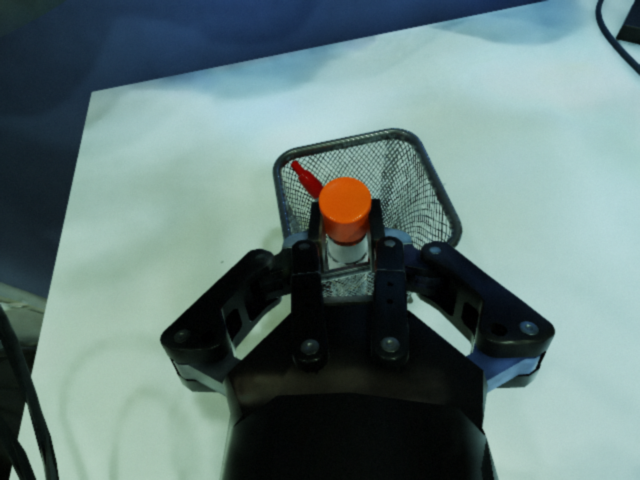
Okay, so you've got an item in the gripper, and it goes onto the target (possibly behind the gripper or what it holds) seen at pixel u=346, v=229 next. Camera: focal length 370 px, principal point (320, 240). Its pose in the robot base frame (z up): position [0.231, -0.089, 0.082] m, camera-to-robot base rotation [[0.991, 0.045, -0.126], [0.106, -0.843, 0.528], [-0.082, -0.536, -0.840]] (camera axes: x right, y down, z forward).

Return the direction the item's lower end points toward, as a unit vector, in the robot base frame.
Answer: [-0.01, 0.18, -0.98]
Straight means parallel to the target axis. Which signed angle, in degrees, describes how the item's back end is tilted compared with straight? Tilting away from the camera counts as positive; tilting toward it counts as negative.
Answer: -10°
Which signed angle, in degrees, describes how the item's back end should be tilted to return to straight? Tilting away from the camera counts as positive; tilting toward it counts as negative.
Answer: +10°
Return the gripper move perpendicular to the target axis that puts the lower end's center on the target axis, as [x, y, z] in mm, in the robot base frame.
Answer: [0.1, 0.5, 0.0]
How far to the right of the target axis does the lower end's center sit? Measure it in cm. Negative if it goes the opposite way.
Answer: -0.02
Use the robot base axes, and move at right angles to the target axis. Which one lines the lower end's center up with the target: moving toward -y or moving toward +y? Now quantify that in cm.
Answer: +y, 0.05 cm
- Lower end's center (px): (346, 220)
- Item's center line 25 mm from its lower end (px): (344, 199)
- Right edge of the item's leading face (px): (370, 219)
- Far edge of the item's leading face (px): (345, 199)
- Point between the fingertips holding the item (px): (345, 214)
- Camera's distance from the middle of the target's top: 21.9 cm
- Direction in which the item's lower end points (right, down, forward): [0.09, 0.38, 0.92]
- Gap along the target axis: 0.99 cm
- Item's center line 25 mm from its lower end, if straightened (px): (345, 191)
